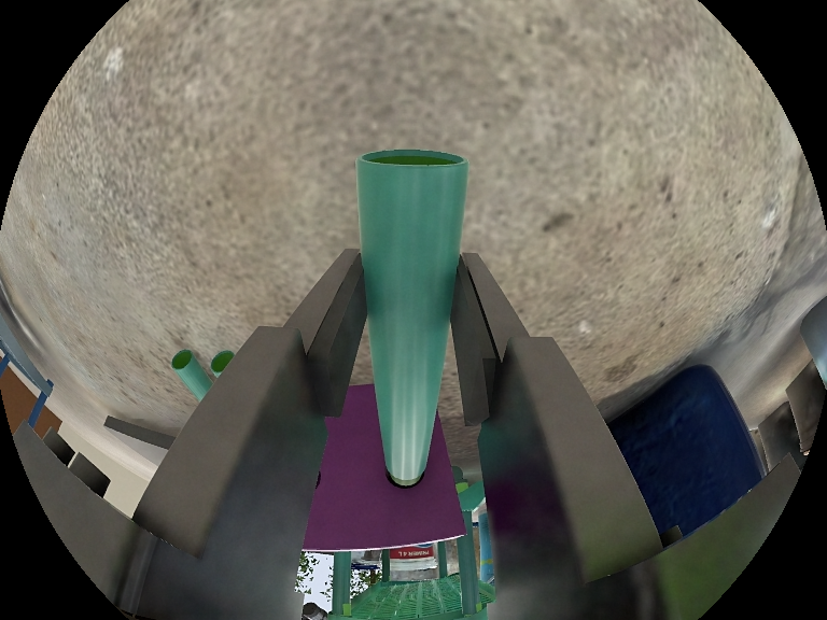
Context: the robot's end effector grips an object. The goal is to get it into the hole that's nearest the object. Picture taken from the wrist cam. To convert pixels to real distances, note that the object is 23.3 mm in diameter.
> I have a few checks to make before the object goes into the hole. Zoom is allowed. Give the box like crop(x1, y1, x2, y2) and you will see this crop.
crop(350, 410, 460, 520)
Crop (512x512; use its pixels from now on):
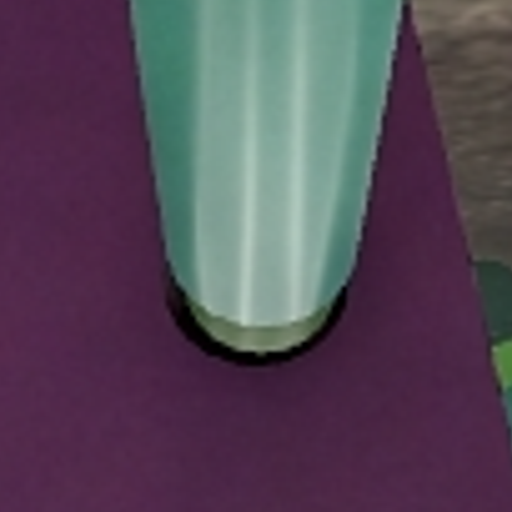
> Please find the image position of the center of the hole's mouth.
[255, 279]
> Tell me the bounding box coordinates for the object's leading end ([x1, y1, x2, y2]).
[185, 219, 335, 354]
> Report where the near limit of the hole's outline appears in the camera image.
[254, 366]
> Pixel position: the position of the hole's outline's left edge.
[161, 276]
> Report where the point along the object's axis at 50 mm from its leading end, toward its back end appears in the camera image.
[263, 132]
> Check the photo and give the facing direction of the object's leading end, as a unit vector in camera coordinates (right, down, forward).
[-0.03, 0.78, 0.63]
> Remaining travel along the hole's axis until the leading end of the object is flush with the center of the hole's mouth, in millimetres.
Hard to tell at this size: about 0 to 11 mm. A closer look would settle it.
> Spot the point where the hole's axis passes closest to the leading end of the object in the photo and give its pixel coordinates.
[255, 274]
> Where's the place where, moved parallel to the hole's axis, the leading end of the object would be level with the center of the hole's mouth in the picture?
[260, 290]
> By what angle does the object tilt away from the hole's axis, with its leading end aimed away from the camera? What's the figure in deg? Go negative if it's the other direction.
-3
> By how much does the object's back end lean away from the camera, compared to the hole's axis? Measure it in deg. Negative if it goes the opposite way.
3
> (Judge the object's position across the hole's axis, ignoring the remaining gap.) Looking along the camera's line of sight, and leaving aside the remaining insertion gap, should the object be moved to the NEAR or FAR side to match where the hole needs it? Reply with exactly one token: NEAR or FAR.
FAR
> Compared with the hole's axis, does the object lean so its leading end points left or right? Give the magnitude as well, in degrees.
0°
